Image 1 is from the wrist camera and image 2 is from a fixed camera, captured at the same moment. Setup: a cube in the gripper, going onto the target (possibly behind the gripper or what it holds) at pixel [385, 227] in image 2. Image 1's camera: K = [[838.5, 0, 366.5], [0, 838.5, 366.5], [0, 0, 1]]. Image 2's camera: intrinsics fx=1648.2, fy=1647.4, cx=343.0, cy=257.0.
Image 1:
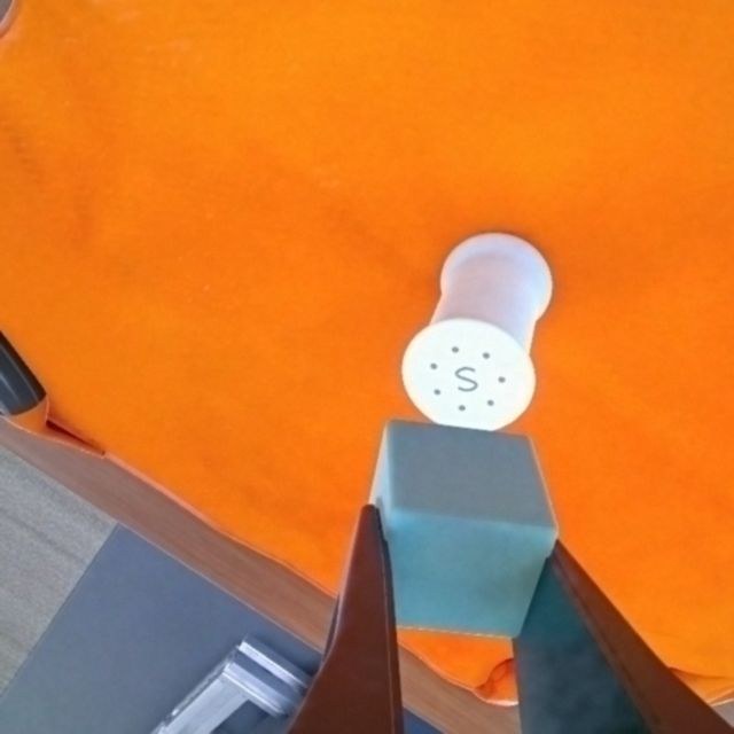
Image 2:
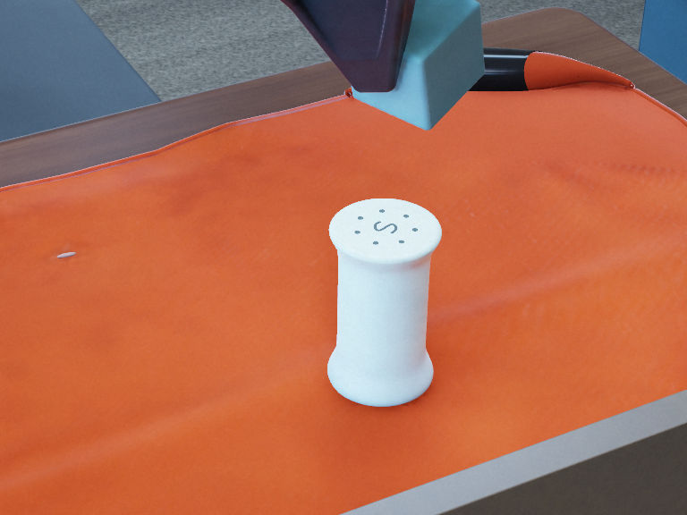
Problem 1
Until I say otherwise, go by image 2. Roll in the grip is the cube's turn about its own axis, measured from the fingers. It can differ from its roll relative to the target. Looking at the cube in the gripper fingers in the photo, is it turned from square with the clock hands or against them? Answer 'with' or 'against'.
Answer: with
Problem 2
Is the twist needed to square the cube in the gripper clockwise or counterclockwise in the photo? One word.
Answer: counterclockwise
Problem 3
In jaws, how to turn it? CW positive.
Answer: -2°
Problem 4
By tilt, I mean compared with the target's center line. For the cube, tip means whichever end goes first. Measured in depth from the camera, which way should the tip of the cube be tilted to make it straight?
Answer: Toward the camera
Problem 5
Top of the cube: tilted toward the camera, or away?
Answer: Toward
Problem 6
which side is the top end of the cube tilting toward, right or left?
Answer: left
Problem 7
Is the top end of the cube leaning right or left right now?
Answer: Left
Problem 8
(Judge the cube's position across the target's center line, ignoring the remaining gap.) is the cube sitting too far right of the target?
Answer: yes
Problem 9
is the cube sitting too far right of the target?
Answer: yes
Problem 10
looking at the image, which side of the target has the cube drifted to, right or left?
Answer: right
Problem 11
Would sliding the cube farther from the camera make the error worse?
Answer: No
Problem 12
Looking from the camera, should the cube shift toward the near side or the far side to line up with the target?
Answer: Far side
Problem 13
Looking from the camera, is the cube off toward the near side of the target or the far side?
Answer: Near side
